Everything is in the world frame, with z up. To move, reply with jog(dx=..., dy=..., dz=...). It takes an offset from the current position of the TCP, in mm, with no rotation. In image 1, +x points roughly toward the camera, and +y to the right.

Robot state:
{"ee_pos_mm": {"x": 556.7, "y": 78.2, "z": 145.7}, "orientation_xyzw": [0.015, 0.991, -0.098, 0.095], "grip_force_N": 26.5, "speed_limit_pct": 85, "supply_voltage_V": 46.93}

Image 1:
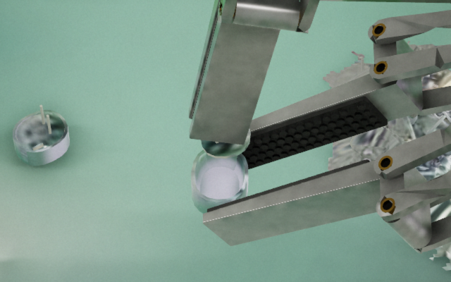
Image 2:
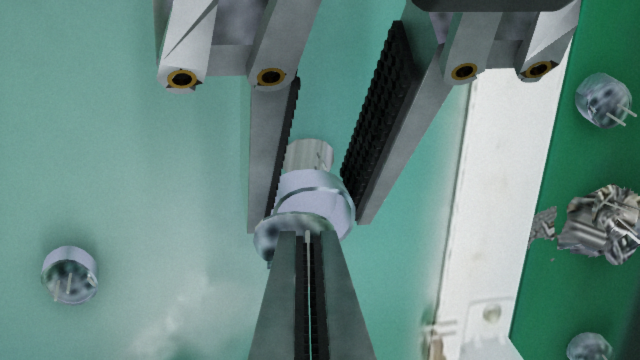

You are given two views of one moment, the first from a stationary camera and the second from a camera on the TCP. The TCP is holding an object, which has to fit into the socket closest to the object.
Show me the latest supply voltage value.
46.93 V
